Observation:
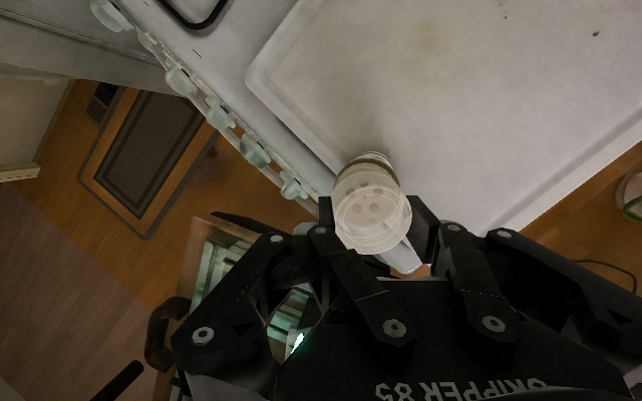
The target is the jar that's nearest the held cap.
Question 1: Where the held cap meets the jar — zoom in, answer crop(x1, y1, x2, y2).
crop(270, 100, 430, 260)
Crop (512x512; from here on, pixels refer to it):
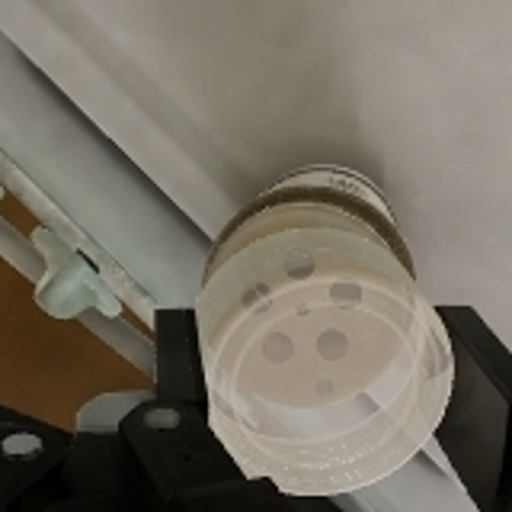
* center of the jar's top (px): (302, 310)
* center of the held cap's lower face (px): (305, 341)
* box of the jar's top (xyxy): [201, 205, 407, 408]
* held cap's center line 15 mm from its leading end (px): (321, 380)
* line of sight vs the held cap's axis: 28°
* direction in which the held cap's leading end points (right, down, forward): [-0.04, -0.42, 0.91]
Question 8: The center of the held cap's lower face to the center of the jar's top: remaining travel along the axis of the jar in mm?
Unclear from nearly end-on: roughly 0 to 14 mm. A look from the side would help.
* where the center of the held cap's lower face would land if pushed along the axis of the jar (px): (307, 332)
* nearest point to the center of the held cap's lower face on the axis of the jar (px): (300, 318)
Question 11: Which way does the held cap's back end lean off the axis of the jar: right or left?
right
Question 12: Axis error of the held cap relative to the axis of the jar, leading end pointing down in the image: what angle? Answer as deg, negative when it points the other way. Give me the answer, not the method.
-12
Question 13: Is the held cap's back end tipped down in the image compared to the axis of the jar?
yes
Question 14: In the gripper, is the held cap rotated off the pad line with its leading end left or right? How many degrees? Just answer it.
0°
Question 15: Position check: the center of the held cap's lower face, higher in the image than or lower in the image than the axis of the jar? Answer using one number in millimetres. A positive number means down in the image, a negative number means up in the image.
4
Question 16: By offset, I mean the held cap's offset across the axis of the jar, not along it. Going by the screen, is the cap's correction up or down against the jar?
The correction is up on the screen.
